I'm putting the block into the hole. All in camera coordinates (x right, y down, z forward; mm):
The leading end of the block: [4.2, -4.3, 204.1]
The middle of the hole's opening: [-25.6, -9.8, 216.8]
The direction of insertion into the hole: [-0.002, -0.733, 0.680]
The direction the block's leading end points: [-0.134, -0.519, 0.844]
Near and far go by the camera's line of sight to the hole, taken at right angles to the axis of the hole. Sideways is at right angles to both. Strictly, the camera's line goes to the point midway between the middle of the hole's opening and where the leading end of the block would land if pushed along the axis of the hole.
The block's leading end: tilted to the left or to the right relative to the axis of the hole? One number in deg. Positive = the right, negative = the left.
-6

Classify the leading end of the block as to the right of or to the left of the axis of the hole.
right

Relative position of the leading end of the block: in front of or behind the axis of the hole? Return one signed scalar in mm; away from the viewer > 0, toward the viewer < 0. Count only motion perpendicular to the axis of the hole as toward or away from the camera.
-8

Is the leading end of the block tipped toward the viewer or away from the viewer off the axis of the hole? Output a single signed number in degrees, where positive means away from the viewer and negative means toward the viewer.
16
